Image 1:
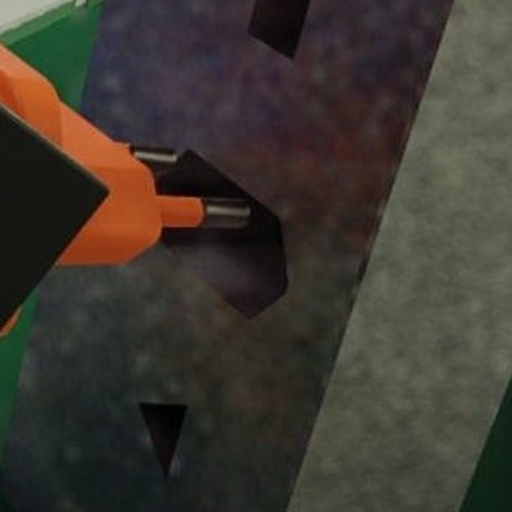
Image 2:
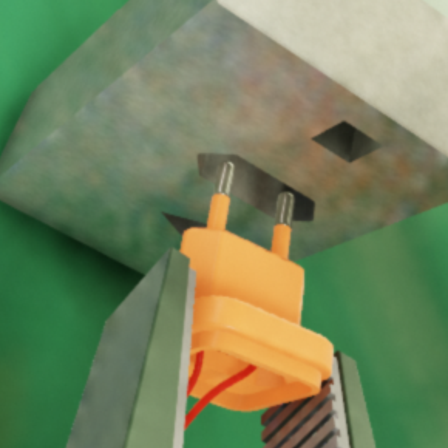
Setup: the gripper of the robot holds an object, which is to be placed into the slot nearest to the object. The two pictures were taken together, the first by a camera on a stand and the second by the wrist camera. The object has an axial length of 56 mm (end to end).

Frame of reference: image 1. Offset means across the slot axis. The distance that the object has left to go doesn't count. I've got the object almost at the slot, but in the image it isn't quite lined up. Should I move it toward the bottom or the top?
bottom
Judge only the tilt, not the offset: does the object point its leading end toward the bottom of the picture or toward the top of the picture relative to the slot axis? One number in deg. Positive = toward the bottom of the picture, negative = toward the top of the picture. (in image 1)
+1
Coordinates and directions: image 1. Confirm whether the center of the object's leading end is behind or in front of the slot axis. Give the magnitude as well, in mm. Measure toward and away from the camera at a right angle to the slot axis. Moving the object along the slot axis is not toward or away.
Behind, 1 mm
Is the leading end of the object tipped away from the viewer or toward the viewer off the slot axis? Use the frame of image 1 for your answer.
Away
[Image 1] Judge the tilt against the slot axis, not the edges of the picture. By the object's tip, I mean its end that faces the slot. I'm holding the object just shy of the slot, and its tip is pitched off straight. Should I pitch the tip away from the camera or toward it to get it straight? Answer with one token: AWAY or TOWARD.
TOWARD
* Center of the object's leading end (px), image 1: [207, 185]
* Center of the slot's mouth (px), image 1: [218, 232]
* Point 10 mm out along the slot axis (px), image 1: [158, 232]
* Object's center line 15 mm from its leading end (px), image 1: [121, 182]
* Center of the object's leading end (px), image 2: [257, 179]
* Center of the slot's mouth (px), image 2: [256, 188]
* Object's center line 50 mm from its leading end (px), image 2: [224, 402]
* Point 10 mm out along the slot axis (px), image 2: [247, 225]
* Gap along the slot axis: 1 mm
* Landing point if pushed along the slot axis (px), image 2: [258, 174]
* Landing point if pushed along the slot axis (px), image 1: [214, 186]
